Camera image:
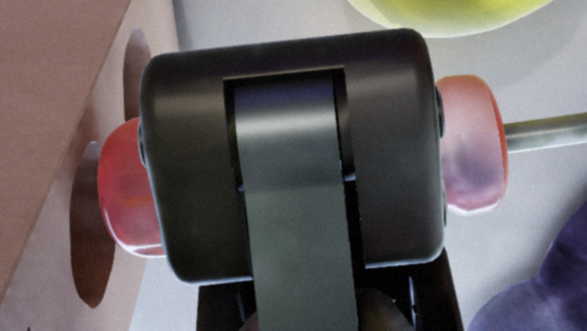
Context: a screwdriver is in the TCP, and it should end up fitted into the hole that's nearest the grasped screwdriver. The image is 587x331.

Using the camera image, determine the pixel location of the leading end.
(105, 192)
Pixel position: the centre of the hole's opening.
(94, 223)
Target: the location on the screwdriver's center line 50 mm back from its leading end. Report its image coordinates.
(344, 159)
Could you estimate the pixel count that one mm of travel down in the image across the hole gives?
4.9
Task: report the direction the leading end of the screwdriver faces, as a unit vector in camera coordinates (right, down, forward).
[-0.99, 0.14, 0.03]
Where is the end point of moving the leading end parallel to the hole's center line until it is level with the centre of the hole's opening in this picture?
(92, 192)
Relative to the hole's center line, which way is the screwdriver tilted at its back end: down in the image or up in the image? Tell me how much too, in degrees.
up, 6 degrees
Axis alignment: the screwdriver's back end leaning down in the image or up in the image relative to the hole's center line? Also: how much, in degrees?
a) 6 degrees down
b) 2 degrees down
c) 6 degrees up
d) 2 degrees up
c
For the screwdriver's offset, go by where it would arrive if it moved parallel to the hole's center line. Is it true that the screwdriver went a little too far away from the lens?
No
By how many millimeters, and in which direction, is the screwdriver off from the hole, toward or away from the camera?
2 mm toward the camera
